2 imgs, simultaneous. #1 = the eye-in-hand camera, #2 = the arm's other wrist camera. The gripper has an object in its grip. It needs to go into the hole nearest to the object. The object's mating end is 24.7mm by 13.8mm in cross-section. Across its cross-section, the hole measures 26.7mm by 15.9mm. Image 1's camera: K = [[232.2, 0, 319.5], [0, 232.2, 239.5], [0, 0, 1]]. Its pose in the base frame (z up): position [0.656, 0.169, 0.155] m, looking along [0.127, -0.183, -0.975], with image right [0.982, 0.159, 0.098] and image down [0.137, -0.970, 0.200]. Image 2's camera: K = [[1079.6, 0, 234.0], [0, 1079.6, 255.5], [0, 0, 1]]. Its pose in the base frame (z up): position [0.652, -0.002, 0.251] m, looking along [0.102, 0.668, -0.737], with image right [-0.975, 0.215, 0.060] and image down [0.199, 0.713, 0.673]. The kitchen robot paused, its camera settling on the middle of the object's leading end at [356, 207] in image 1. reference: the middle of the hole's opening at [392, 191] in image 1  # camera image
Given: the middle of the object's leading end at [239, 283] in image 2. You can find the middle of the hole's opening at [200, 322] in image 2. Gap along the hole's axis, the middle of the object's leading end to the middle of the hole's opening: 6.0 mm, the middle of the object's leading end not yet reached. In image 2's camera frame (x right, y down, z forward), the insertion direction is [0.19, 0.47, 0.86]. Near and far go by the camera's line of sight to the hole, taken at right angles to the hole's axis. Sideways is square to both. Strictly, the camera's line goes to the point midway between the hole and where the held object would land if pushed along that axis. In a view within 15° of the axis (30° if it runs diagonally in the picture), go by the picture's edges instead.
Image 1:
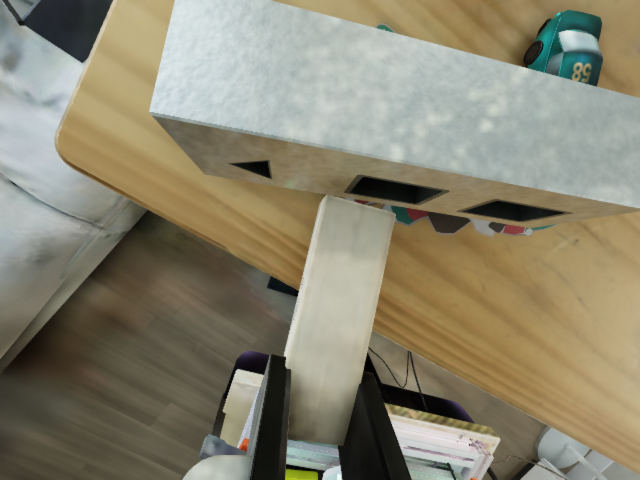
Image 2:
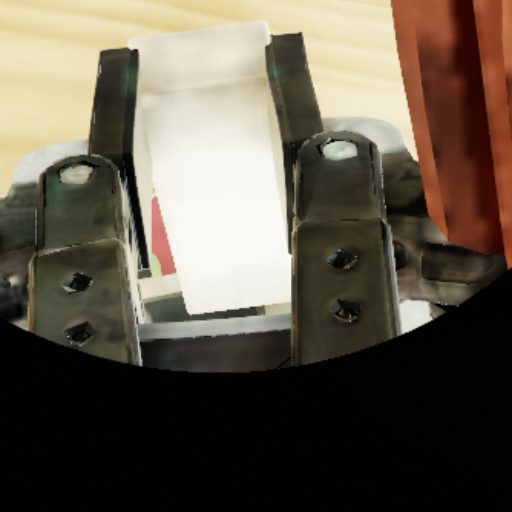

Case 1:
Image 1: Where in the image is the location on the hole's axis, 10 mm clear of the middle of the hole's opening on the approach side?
[390, 220]
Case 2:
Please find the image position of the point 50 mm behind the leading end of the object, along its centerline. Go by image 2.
[215, 147]
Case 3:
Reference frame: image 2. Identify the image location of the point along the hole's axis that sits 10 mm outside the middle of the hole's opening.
[190, 303]
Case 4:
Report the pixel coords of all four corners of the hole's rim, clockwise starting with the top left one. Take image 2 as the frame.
[142, 303], [252, 281], [261, 342], [147, 364]
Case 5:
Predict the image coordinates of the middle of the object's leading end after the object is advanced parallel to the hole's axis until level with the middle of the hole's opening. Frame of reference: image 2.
[243, 294]
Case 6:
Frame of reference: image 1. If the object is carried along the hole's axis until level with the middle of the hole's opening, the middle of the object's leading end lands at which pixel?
[357, 191]
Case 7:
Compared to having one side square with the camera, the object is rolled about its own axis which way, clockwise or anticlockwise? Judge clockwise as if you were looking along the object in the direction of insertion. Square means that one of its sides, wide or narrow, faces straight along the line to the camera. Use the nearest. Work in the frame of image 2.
Clockwise
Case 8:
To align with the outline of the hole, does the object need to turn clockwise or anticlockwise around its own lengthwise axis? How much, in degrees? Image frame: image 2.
Anticlockwise, 1°
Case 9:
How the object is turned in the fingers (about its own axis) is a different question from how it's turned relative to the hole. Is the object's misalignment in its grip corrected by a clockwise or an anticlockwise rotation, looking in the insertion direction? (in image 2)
Clockwise
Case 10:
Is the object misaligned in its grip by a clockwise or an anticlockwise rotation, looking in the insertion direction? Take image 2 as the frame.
Anticlockwise
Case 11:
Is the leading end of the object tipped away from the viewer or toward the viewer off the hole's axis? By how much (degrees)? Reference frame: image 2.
Toward, 2°
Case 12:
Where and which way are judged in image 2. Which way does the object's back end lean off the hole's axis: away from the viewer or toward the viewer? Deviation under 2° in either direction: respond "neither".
neither
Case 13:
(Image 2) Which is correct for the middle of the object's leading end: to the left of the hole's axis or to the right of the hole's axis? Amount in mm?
Right, 11.9 mm
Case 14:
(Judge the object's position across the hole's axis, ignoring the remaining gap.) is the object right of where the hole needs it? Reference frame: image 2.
yes
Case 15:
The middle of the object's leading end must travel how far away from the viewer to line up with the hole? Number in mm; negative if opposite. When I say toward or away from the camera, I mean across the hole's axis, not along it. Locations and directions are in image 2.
-1.9
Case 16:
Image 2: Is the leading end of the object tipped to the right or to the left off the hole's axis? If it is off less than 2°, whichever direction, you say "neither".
Left
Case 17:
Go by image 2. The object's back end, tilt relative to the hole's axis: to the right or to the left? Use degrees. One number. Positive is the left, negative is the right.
-6
